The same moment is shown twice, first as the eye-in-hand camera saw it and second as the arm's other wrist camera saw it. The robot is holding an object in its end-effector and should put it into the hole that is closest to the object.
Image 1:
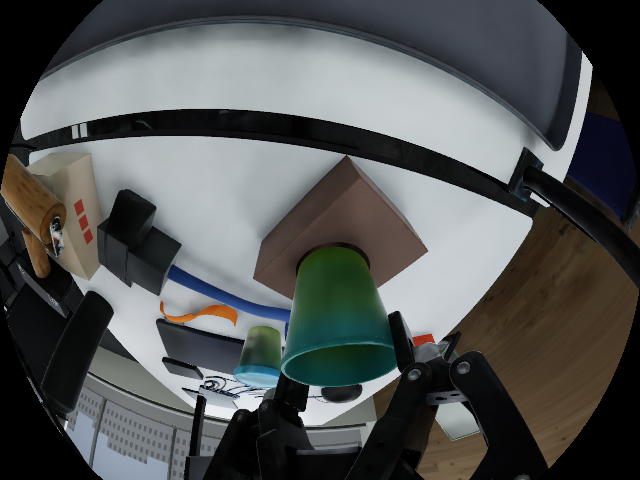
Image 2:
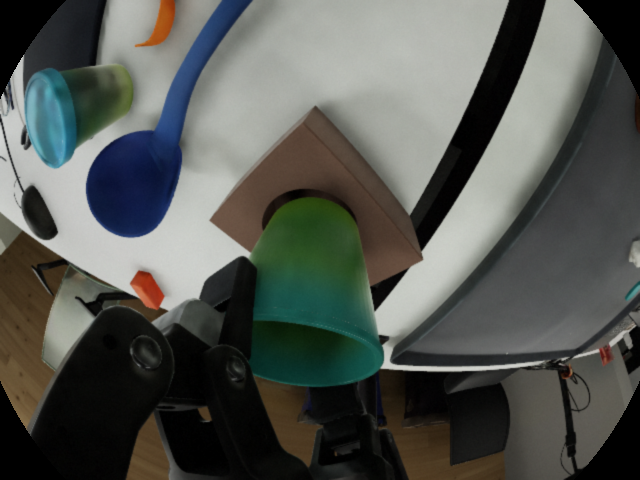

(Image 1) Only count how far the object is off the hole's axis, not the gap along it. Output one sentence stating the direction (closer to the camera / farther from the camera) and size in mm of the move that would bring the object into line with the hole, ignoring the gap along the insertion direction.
Move it 3 mm farther from the camera.
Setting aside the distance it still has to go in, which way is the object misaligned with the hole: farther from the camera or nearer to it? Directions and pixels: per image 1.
Nearer
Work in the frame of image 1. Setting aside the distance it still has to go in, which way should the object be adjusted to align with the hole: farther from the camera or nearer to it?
Farther
